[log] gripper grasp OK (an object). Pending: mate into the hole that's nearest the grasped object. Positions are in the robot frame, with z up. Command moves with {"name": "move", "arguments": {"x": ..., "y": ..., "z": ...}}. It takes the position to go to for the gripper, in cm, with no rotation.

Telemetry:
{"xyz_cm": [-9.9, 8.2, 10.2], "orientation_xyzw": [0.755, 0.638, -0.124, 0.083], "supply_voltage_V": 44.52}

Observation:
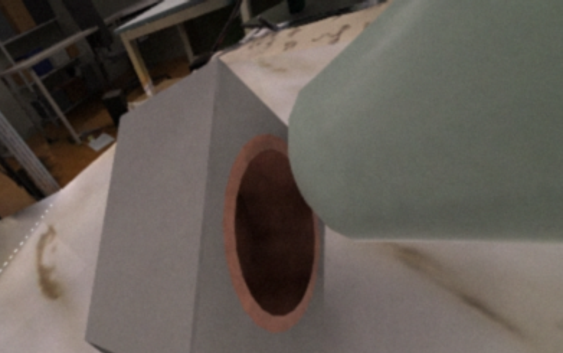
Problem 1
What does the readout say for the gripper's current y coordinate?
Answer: 8.2
